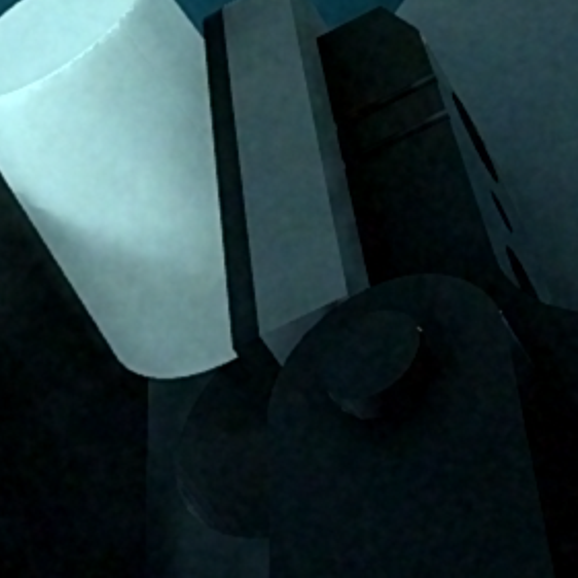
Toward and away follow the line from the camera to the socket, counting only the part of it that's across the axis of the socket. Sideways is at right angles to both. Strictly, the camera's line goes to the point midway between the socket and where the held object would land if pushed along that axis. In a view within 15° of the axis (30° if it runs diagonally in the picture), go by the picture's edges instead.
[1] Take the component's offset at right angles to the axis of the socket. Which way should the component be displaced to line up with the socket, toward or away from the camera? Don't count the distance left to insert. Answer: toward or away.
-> toward
